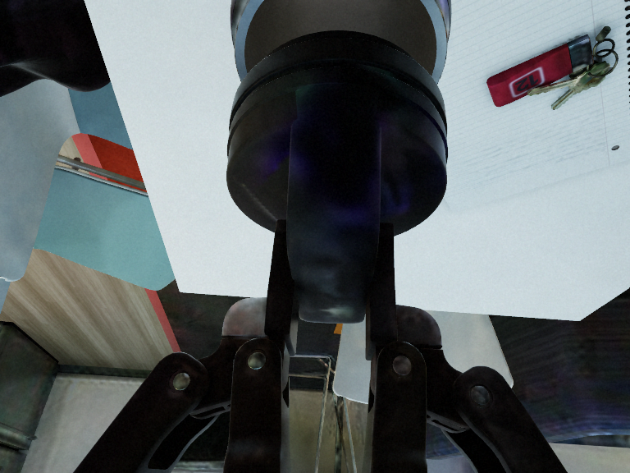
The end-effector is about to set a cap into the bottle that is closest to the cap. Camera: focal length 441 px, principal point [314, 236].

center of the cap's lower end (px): [337, 112]
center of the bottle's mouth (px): [339, 65]
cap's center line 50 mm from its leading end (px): [333, 226]
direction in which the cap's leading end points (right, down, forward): [0.05, -0.88, 0.48]
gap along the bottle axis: 11.4 mm
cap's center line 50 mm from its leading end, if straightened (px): [337, 218]
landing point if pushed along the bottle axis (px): [337, 92]

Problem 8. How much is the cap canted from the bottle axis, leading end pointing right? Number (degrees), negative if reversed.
1

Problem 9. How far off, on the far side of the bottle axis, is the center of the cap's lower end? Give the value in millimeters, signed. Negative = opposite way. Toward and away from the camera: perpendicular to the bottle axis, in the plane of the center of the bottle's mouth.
12.1

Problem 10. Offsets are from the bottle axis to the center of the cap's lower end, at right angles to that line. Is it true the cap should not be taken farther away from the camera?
Yes

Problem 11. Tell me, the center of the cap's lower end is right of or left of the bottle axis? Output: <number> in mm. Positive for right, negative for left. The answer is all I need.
-0.8

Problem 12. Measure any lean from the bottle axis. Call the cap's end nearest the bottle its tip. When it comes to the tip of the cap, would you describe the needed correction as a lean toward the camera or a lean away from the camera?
Away

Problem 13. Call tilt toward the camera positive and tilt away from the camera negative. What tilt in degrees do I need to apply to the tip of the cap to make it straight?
-6°
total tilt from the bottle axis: 6°
